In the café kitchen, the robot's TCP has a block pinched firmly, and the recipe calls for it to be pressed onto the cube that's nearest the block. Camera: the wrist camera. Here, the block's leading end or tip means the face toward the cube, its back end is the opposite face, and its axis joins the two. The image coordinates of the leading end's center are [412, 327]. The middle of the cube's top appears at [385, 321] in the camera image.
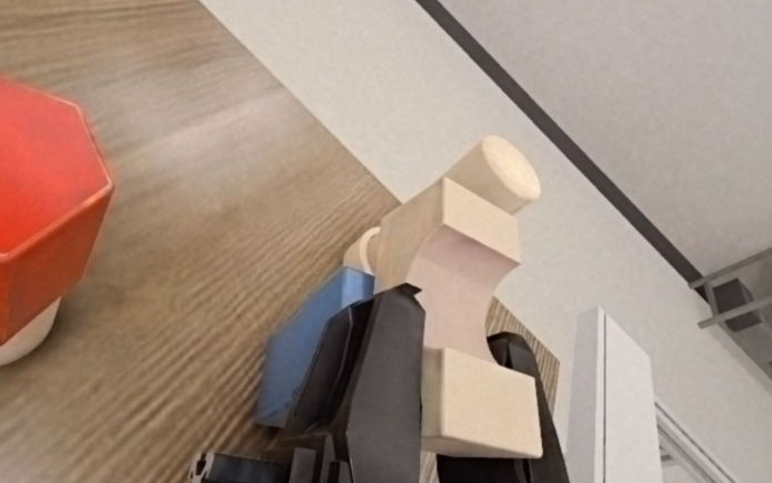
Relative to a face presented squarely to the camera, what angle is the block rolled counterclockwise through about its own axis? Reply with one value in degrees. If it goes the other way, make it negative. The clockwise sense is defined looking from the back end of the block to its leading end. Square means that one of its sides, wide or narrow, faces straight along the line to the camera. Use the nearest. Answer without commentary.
-30
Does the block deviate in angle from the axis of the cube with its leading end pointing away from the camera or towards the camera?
Away
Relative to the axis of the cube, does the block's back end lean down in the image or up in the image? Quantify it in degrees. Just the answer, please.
Down, 7°
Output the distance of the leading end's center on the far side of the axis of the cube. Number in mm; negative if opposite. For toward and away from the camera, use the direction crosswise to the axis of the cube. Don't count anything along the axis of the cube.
2
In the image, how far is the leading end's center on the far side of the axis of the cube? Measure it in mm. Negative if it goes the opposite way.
2
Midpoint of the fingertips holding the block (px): [437, 322]
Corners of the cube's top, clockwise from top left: [342, 262], [421, 291], [429, 384], [338, 361]
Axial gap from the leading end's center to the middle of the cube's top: 6 mm
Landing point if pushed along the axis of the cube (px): [400, 335]
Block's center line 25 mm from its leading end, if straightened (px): [475, 289]
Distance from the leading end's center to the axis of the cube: 6 mm
